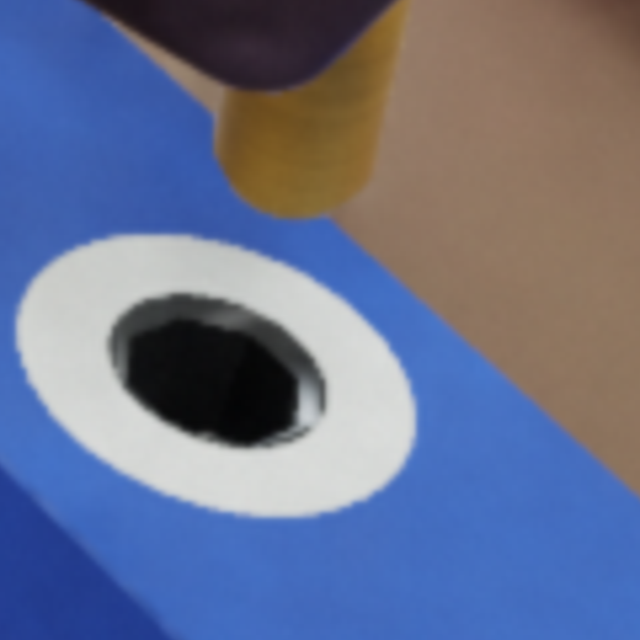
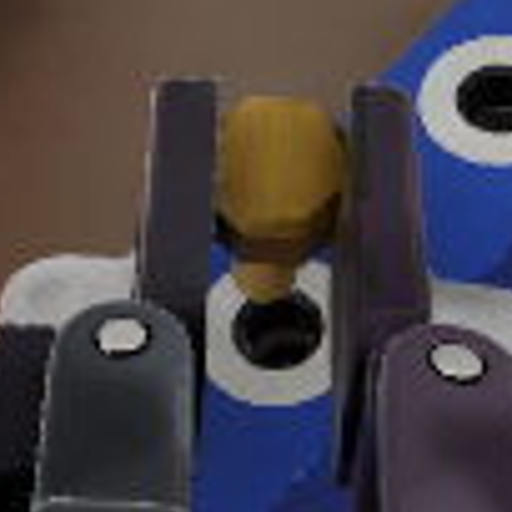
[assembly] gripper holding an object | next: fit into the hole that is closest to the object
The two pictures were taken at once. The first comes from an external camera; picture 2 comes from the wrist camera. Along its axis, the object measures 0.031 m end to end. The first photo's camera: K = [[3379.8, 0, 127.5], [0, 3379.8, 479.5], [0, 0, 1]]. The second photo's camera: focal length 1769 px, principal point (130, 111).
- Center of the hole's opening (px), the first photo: (219, 369)
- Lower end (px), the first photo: (289, 176)
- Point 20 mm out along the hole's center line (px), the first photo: (339, 55)
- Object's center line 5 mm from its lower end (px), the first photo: (303, 102)
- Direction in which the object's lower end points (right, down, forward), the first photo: [-0.10, 0.63, 0.77]
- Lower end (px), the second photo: (263, 277)
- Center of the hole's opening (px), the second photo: (277, 328)
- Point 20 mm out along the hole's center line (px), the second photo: (258, 241)
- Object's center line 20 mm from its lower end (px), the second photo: (272, 204)
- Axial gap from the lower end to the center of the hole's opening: 12.4 mm
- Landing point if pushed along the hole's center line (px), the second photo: (275, 329)
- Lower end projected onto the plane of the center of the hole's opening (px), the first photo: (217, 364)
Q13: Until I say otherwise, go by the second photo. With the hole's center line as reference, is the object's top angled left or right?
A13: Right
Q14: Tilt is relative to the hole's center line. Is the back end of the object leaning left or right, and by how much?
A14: Right, 7.8°
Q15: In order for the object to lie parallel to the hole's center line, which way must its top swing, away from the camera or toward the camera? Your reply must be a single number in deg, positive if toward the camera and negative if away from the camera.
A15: -10.4
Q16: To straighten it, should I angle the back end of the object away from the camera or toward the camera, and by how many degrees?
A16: Away from the camera, 10.4 degrees
